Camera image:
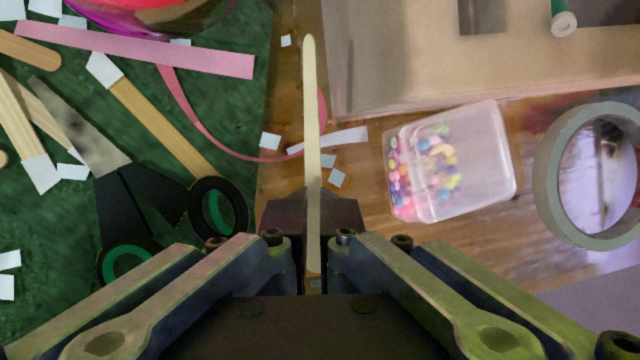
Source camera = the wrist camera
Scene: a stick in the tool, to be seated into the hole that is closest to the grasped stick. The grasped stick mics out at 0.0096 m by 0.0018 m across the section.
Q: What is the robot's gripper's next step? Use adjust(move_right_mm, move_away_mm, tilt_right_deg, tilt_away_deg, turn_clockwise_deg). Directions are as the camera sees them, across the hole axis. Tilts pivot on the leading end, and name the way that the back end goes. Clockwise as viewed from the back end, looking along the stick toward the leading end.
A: adjust(3.8, -0.1, 1, -3, -19)
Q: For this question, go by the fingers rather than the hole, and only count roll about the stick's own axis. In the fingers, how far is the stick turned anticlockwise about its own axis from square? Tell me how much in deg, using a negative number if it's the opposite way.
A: -10
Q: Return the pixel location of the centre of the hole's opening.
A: (323, 282)
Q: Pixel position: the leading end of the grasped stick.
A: (316, 271)
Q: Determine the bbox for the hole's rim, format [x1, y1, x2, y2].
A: [311, 278, 335, 286]
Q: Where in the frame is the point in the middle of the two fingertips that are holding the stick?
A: (313, 190)
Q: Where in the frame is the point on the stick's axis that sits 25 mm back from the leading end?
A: (314, 232)
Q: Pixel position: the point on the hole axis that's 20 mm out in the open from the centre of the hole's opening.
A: (323, 254)
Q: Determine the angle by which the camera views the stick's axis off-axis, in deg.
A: 44
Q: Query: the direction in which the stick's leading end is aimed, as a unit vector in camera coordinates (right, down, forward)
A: [0.02, 0.85, 0.52]
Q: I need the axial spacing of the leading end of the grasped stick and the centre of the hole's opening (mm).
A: 8
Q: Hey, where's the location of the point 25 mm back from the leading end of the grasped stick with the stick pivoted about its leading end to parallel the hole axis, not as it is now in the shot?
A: (316, 234)
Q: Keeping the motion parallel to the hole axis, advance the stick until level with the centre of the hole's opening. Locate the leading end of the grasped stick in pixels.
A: (316, 282)
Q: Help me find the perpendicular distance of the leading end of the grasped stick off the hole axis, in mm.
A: 4
